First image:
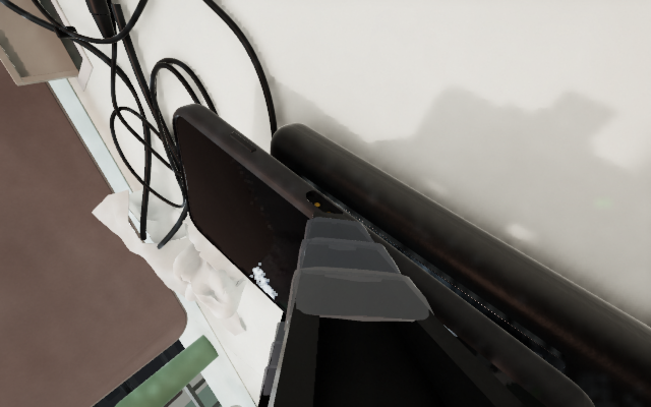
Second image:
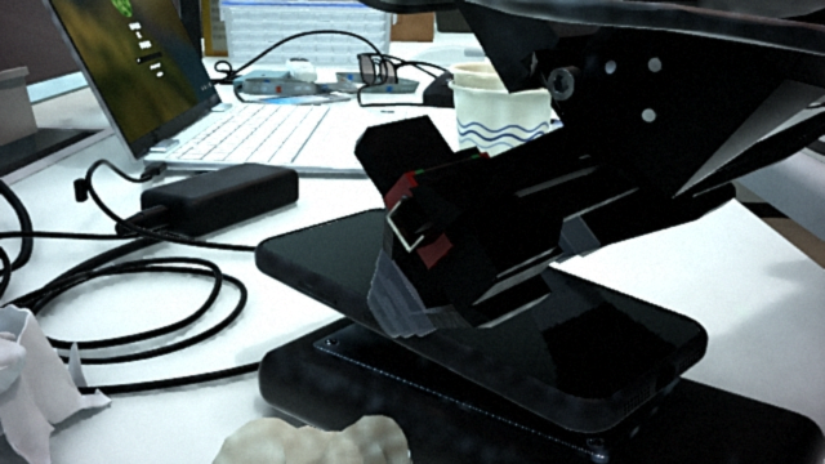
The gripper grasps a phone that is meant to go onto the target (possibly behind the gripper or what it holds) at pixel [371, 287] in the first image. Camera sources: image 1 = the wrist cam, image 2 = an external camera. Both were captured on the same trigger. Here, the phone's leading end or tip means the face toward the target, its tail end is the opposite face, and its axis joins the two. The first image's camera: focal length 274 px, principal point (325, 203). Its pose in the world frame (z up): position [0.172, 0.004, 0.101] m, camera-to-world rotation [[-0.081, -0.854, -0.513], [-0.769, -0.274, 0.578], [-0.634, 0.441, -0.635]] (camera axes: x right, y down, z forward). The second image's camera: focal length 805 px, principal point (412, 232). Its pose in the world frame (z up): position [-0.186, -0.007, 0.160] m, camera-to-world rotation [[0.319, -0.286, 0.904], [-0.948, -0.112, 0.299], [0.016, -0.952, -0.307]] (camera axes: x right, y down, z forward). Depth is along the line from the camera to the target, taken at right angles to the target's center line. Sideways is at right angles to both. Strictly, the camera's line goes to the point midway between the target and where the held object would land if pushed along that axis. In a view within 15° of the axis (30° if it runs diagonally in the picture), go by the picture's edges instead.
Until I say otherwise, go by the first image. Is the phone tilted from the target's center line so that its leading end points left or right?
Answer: left
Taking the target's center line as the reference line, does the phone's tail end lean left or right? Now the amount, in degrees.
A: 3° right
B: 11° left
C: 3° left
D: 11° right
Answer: A
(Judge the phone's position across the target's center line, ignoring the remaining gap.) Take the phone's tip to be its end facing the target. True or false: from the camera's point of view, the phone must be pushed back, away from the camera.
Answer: True
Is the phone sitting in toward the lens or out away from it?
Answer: in
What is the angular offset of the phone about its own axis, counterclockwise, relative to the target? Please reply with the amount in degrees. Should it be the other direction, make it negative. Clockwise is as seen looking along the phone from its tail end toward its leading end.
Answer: -6
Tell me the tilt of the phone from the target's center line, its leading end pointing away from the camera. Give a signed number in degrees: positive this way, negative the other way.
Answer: 0
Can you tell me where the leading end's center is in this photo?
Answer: (324, 270)
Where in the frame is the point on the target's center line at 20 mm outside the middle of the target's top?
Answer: (345, 319)
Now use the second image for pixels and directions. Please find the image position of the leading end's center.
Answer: (460, 307)
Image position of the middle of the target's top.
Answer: (489, 360)
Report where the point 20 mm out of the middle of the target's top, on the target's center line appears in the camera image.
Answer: (492, 309)
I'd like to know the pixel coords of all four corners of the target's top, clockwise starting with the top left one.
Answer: (307, 344), (412, 294), (684, 377), (606, 460)
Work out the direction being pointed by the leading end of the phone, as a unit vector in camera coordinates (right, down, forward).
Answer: [-0.05, 0.93, 0.35]
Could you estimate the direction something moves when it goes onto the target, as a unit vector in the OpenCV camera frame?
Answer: [-0.02, 0.95, 0.31]
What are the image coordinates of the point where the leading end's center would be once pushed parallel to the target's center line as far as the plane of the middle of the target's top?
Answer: (458, 339)
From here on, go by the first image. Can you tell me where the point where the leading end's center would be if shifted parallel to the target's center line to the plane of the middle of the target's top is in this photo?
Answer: (342, 253)
